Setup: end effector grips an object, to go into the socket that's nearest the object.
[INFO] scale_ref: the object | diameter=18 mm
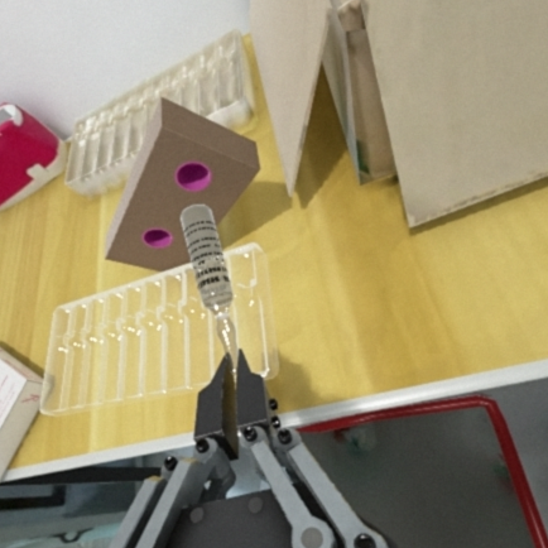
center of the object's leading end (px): (195,212)
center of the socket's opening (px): (193,177)
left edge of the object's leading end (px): (179,215)
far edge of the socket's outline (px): (194,189)
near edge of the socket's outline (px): (192,163)
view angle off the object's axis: 61°
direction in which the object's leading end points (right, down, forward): [-0.25, -0.95, 0.17]
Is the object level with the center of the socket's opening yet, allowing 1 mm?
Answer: no
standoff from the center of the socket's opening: 23.9 mm
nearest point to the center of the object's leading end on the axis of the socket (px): (195,209)
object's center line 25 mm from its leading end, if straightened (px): (197,249)
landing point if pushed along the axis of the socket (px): (193,180)
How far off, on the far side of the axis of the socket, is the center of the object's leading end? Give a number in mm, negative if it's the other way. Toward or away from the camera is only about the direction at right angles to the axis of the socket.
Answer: 2.8
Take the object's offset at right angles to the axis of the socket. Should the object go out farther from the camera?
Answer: No
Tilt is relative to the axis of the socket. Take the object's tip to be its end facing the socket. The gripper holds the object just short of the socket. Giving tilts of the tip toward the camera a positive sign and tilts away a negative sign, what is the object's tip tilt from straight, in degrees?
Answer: +13°
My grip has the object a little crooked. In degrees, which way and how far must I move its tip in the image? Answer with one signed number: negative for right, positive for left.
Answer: -10°
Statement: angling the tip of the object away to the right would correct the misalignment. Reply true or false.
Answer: true
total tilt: 16°
